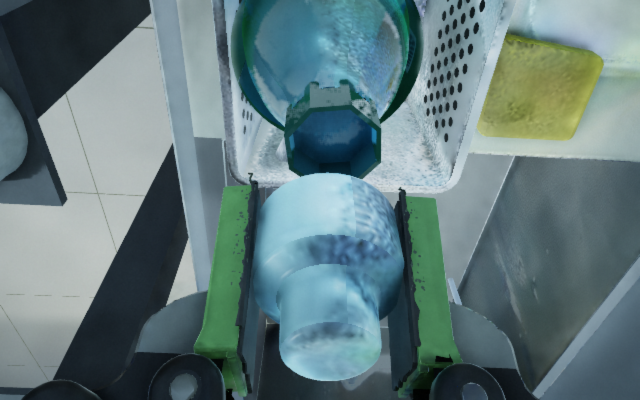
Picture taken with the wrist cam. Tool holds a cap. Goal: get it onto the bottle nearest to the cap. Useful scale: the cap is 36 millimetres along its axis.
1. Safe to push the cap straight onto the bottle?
No. Move the cap 3 mm to the right and 7 mm nearer to the camera. Then slide it straight on.
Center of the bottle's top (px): (333, 149)
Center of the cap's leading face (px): (326, 227)
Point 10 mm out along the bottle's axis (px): (335, 169)
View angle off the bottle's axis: 32°
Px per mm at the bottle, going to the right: 3.5
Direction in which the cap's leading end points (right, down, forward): [-0.01, -0.61, 0.79]
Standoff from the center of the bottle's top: 25 mm
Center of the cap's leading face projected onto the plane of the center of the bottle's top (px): (324, 169)
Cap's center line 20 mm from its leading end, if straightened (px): (328, 290)
